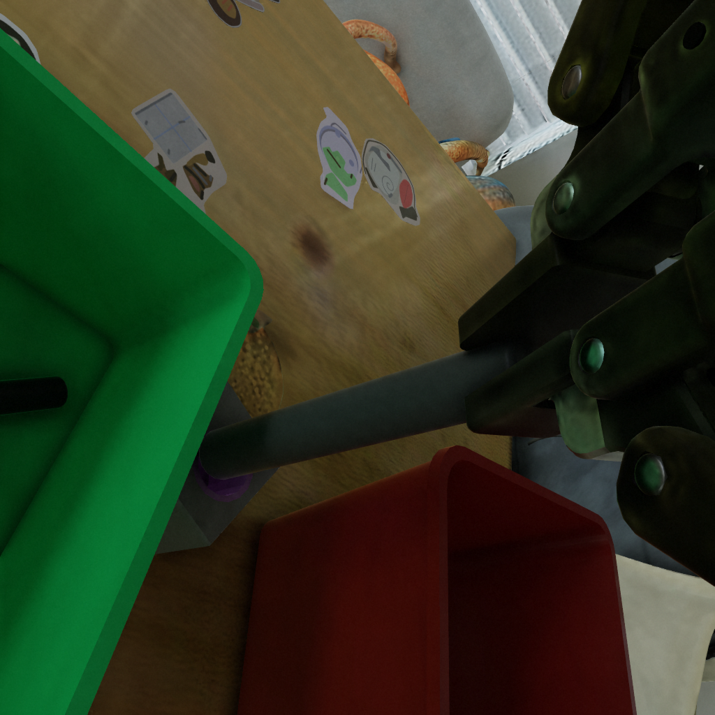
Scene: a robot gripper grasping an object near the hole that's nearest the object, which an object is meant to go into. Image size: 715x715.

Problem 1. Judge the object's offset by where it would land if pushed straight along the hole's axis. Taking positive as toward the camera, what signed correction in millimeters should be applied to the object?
-3.6 mm
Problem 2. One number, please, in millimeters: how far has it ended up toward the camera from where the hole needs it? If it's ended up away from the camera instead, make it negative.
+3.6 mm
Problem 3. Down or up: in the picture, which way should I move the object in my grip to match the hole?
down
